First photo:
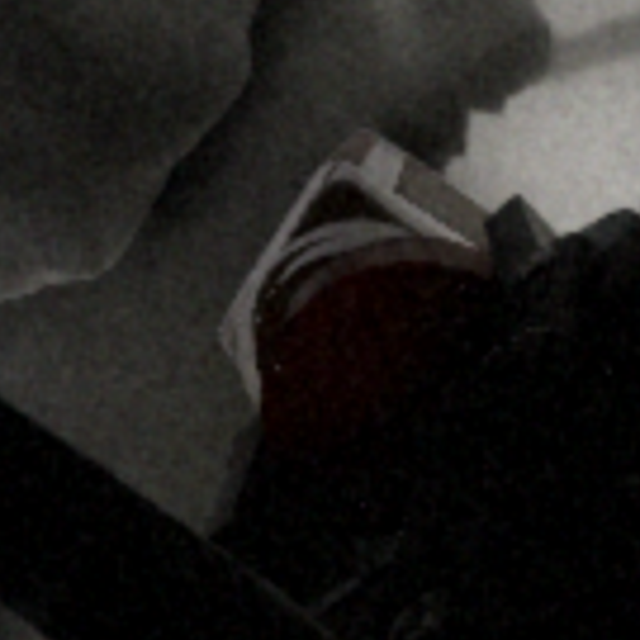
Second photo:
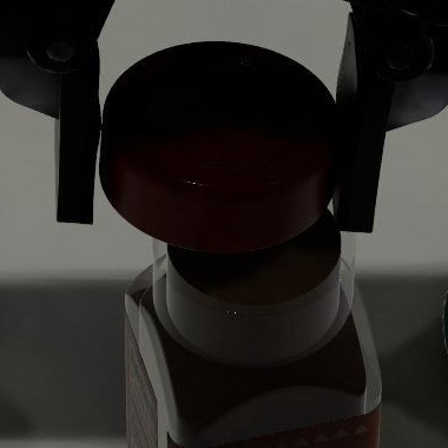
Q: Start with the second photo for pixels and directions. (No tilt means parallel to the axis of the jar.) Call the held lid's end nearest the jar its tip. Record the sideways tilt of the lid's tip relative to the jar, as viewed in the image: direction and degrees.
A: Left, 3.1°
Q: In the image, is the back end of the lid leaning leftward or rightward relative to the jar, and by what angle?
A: Rightward, 3.1°
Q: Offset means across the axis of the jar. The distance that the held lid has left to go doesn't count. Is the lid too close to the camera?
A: No.
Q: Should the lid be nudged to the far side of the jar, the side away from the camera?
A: No
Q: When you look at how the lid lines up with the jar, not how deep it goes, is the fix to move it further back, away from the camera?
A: No
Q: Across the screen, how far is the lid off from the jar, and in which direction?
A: 7.1 mm to the left
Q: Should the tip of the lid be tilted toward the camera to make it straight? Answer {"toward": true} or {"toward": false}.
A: {"toward": false}
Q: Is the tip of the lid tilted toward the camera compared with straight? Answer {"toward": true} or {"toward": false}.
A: {"toward": true}
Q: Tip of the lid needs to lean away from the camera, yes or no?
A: Yes
